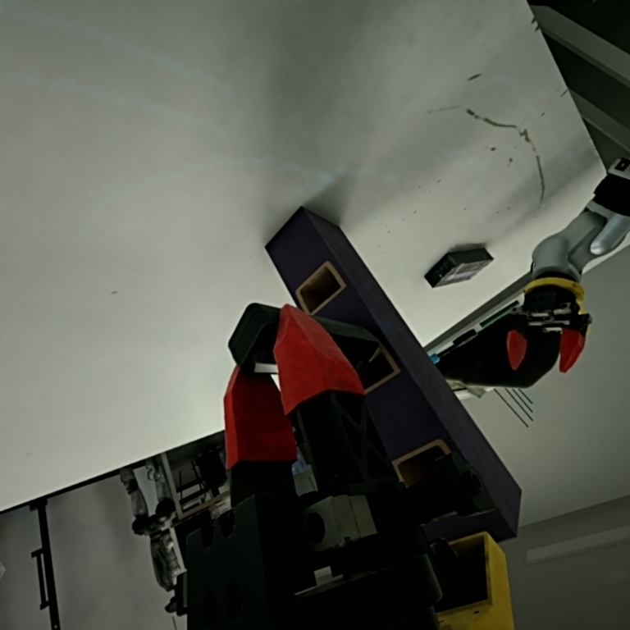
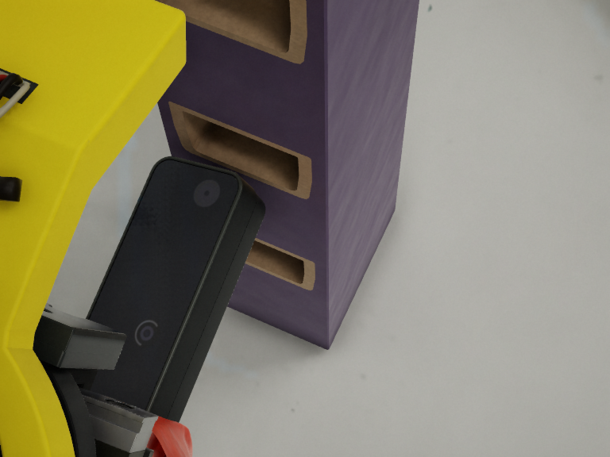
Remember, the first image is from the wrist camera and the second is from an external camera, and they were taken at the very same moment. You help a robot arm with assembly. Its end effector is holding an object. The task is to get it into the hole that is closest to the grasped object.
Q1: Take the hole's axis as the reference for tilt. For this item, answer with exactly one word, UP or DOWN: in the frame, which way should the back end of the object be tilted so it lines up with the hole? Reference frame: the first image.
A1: DOWN

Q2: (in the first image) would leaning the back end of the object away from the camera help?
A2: no

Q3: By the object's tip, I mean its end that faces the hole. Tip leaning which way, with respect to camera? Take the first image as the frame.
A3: Toward the camera.

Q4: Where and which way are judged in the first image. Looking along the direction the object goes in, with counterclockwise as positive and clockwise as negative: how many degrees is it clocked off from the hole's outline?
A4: 19°

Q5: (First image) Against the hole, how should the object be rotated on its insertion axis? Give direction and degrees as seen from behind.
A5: Clockwise 19°

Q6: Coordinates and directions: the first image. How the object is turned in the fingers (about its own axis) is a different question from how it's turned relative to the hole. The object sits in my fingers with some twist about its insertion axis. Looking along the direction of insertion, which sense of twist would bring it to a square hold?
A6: Clockwise

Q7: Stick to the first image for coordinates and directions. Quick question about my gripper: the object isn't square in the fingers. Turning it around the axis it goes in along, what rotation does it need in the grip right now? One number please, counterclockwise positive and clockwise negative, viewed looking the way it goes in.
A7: -18°

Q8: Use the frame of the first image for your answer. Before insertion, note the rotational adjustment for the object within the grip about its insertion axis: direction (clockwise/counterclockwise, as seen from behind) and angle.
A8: Clockwise, 18°

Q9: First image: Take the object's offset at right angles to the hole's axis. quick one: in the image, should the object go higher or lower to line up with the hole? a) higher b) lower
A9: b

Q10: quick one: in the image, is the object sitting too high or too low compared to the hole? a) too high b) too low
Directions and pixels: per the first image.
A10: a

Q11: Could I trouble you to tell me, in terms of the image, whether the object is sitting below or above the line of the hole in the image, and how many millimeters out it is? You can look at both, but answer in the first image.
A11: Above, 11.6 mm
